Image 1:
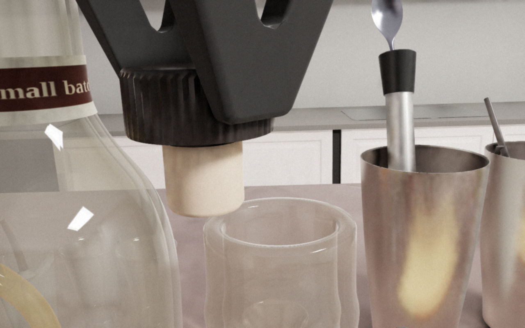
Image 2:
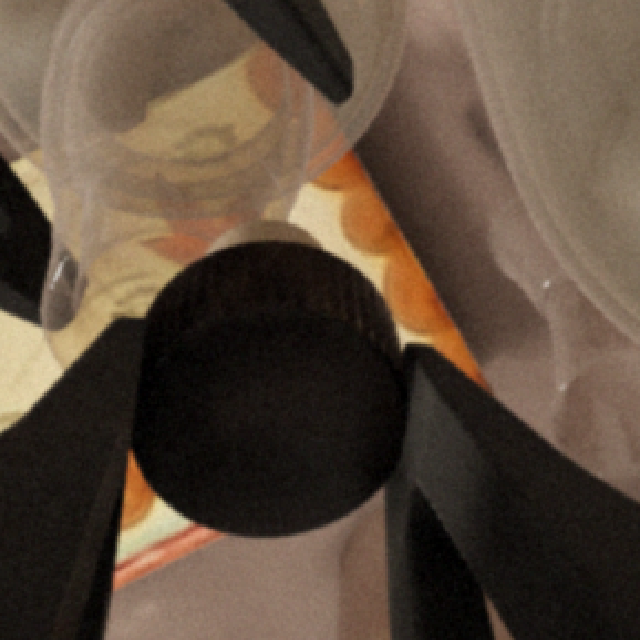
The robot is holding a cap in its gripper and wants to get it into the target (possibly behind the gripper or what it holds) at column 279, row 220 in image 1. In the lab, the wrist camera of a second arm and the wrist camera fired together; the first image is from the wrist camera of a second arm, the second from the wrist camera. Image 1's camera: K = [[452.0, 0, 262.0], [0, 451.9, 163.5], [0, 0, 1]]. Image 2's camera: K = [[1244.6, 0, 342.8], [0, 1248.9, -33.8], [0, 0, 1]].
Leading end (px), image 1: (206, 204)
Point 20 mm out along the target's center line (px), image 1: (277, 120)
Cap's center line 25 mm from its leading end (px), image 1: (198, 77)
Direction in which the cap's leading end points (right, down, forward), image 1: [0.02, 0.97, 0.26]
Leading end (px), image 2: (265, 271)
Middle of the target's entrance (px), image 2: (165, 317)
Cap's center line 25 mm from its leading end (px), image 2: (270, 414)
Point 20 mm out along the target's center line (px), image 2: (157, 430)
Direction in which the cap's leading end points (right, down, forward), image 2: [-0.08, -0.34, 0.94]
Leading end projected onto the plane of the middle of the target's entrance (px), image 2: (264, 256)
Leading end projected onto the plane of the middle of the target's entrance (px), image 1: (207, 219)
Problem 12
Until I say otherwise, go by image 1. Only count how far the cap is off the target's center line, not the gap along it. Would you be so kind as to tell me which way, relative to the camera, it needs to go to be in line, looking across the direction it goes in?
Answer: Toward the camera
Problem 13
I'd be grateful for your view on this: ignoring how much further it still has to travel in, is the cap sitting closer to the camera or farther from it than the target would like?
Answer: farther
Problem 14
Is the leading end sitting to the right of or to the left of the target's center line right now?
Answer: Left
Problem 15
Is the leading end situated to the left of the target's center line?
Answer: Yes
